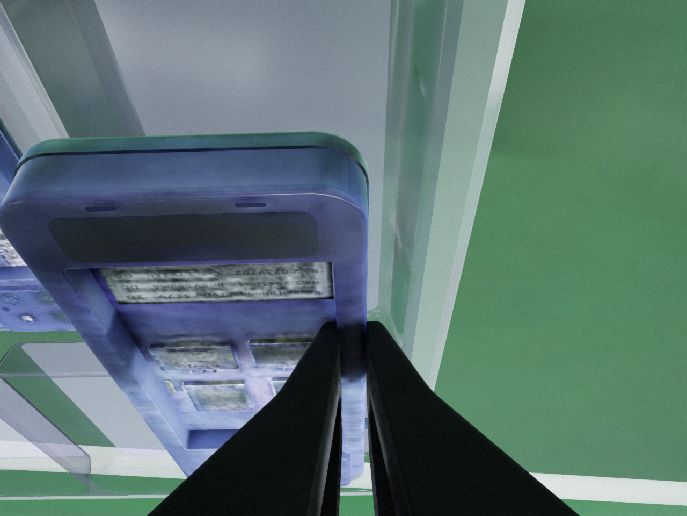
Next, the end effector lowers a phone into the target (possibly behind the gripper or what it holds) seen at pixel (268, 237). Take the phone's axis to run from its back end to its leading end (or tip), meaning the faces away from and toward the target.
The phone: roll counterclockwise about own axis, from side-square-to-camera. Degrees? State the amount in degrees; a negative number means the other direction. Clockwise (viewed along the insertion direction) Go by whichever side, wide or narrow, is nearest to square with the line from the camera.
10
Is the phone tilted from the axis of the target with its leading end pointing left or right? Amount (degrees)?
Left, 1°
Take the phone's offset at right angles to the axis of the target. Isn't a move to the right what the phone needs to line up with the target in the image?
No
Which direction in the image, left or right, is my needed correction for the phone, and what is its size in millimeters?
Left, 0.8 mm
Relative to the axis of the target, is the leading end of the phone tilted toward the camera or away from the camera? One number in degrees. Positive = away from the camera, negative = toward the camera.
0
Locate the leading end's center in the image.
(260, 344)
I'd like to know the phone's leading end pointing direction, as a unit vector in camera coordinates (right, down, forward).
[-0.02, -0.78, 0.62]
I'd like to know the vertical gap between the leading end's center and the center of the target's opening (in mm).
34.5 mm
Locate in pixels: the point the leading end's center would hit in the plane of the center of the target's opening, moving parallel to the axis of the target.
(271, 234)
